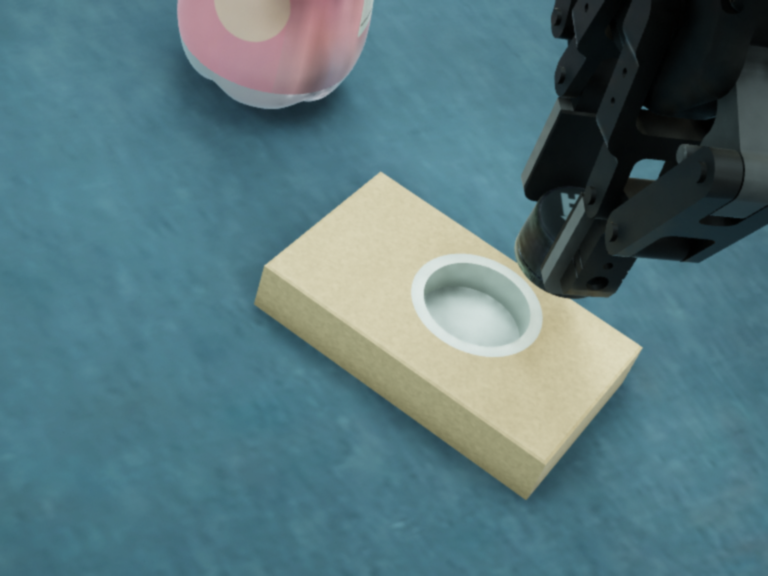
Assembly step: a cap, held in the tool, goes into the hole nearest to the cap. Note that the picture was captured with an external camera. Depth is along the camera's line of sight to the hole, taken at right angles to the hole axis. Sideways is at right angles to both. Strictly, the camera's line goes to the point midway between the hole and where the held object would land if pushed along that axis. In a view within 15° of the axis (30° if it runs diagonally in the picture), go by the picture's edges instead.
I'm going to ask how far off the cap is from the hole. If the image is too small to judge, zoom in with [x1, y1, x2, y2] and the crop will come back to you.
[380, 120, 720, 460]
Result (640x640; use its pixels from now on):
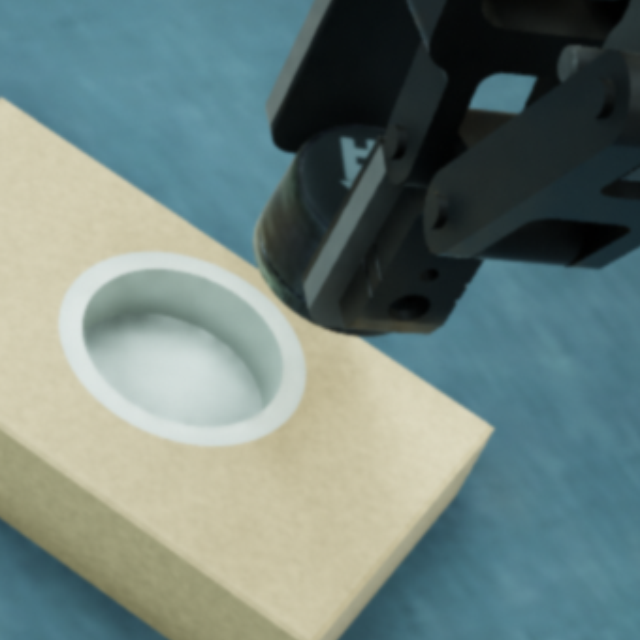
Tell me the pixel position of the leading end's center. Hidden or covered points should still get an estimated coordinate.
(341, 263)
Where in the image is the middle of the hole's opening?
(183, 346)
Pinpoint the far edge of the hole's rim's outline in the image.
(214, 281)
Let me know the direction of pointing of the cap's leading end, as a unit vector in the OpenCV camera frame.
[-0.25, 0.60, 0.76]
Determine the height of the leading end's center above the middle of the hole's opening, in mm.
22.8 mm
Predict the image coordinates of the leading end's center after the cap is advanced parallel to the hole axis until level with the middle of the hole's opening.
(297, 354)
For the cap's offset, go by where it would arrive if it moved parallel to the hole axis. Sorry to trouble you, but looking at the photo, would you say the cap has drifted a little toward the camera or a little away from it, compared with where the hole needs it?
away
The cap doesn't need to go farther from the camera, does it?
No, it doesn't.
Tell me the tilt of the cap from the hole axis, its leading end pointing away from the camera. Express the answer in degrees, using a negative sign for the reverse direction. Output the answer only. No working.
+4
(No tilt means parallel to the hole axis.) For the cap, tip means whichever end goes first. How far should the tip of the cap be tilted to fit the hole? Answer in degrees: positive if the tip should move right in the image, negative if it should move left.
+2°
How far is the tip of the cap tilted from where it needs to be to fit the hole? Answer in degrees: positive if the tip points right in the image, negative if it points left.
-2°
